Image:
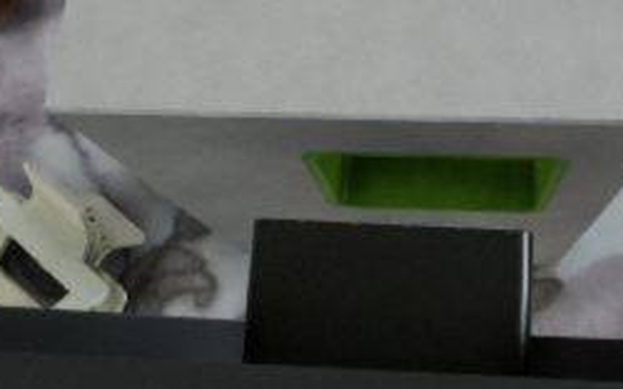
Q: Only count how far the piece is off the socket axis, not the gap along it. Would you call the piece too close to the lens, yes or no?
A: Yes
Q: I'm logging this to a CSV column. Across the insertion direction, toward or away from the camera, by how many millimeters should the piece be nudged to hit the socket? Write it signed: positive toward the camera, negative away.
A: -17
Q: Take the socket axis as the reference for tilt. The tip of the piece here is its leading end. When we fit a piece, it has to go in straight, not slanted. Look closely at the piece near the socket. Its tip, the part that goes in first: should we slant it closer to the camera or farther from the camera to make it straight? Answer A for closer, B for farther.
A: B
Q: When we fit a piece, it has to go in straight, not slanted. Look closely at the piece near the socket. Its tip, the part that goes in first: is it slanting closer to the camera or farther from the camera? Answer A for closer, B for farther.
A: A
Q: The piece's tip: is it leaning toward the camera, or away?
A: toward
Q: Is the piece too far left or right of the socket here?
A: left
